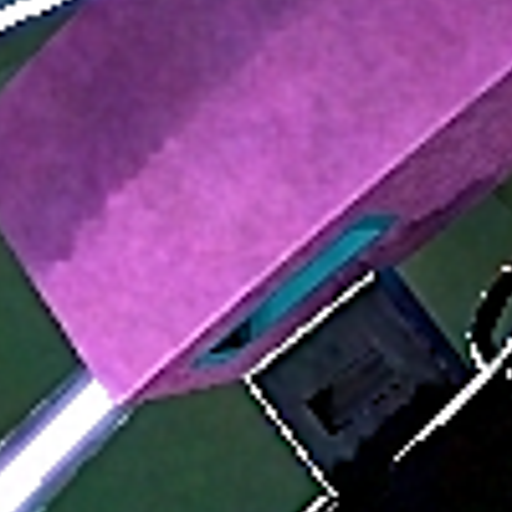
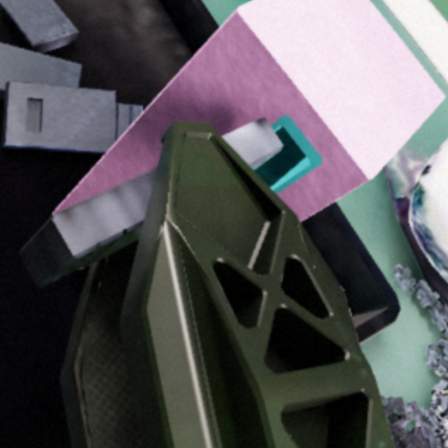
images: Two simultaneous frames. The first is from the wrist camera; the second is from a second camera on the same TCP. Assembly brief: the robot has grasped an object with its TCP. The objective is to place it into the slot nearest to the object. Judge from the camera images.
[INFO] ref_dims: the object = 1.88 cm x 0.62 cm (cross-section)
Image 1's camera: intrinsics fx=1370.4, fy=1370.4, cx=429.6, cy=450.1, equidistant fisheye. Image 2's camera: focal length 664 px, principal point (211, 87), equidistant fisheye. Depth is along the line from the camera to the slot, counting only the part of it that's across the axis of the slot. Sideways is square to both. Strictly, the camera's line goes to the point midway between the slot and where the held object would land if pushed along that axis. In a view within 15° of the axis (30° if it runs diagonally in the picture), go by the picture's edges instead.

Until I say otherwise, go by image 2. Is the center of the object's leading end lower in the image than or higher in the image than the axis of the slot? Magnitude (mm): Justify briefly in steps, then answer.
Leading end at (242, 156), slot at (261, 169)
Gap along the axis ≈ 2.9 mm
Pushed straight in, it lands at (252, 149)
Its miss has a component of 22.0 px toward the top of the picture
Scale that way ≈ 5.71 px/mm
Offset = 22.0 / 5.71 = 3.9 mm
So: higher, 3.9 mm
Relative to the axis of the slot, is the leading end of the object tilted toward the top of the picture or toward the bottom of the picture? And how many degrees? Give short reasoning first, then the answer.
Leading end at (242, 156)
30 mm back along its center line: (106, 226)
If it were straight, that would be at (119, 248)
The difference has a component of 25.2 px toward the top of the picture
At about 7.01 px/mm, that's 25.2 / 7.01 = 3.6 mm
Its tail end leans asin(3.6 / 30) = 7° that way, so its leading end points toward the bottom of the picture
So: down, 7°
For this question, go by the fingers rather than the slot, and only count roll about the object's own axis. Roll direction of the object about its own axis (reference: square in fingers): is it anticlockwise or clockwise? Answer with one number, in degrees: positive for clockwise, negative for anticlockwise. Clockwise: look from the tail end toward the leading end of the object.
5
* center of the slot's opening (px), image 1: (293, 292)
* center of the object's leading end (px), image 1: (316, 320)
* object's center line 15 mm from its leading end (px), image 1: (402, 435)
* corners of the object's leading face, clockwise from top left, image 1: (241, 377), (373, 270), (392, 263), (264, 366)
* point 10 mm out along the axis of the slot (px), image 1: (349, 371)
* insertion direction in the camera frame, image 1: [-0.57, -0.82, 0.08]
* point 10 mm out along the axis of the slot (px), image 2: (227, 197)
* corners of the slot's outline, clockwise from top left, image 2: (217, 175), (281, 124), (311, 163), (244, 209)
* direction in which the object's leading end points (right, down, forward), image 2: [0.68, -0.27, 0.69]
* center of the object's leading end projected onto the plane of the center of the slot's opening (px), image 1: (300, 298)
